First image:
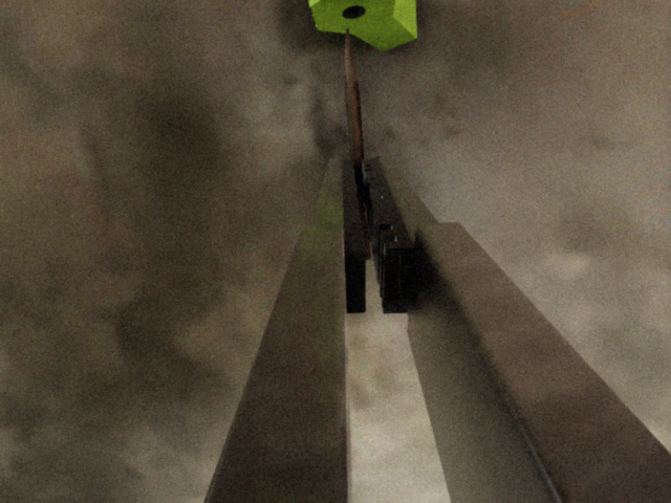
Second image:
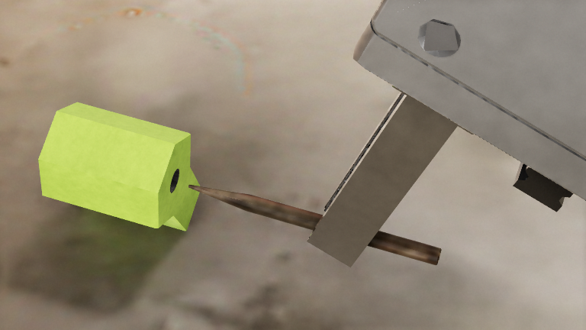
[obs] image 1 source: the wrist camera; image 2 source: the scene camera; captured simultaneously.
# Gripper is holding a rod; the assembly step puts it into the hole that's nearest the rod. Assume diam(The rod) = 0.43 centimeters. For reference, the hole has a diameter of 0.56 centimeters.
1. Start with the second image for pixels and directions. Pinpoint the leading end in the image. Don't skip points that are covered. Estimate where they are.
[188, 185]

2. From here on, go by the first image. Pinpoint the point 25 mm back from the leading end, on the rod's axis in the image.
[354, 125]

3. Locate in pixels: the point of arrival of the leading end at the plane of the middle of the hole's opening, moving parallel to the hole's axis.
[345, 9]

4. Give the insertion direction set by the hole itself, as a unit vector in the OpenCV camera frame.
[-0.10, -0.97, -0.21]

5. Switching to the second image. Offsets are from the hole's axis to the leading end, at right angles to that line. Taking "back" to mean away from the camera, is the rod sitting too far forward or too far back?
too far forward

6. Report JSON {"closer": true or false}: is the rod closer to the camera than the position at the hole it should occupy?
{"closer": true}

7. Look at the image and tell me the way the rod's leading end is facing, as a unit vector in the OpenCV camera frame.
[-0.95, -0.26, 0.17]

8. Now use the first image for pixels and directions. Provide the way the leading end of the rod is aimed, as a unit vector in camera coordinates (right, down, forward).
[-0.09, -0.98, -0.20]

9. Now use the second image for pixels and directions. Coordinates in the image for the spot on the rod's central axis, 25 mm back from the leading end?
[282, 212]

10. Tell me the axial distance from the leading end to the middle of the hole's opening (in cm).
0.47

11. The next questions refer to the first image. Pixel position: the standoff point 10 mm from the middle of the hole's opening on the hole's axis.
[356, 52]

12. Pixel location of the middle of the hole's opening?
[353, 12]

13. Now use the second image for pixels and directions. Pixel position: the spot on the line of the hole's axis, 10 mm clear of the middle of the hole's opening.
[211, 191]

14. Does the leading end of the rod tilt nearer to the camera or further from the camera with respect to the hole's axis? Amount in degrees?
1 degree further

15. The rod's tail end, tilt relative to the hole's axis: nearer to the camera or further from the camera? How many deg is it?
1 degree nearer

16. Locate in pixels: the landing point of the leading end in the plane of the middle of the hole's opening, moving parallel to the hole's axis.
[171, 181]

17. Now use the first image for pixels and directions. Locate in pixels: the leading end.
[347, 29]

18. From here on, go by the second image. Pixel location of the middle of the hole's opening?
[174, 180]
